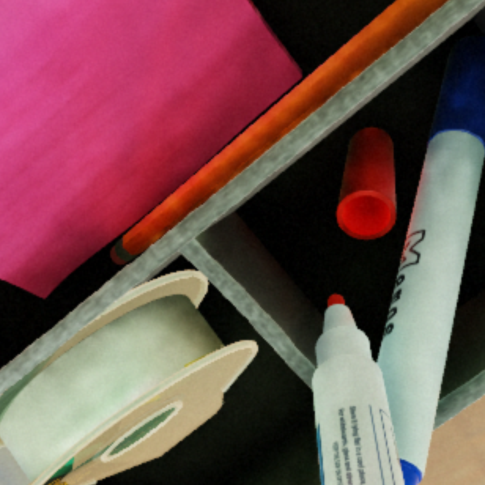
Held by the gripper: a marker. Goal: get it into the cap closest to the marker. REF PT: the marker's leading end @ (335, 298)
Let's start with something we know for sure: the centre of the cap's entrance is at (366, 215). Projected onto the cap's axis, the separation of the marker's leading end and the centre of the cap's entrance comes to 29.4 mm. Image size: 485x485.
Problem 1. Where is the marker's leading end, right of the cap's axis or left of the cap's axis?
left
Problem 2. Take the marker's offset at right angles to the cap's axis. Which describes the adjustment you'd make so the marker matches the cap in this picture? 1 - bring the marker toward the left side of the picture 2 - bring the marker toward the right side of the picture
2
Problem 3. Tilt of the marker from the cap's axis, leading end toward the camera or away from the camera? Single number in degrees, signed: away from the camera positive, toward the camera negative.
2
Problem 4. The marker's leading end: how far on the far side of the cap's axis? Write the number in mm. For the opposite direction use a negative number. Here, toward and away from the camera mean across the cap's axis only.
4.4
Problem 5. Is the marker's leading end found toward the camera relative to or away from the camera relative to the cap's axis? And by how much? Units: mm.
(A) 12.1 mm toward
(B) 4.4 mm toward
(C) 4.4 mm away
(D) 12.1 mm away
C
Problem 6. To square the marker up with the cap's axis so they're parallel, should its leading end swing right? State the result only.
yes
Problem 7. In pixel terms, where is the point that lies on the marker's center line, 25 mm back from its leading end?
(345, 367)
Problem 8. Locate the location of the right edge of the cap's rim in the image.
(390, 217)
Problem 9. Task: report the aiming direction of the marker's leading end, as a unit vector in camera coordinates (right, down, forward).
[0.02, -0.65, 0.76]
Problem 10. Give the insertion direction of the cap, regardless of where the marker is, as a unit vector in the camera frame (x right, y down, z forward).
[0.16, -0.67, 0.72]
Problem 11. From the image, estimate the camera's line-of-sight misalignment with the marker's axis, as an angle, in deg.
37
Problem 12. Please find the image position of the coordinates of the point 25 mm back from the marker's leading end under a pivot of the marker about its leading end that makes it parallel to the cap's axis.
(328, 369)
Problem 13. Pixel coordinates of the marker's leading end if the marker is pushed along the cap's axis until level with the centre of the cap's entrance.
(342, 228)
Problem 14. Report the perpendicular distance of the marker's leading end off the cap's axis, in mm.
7.3
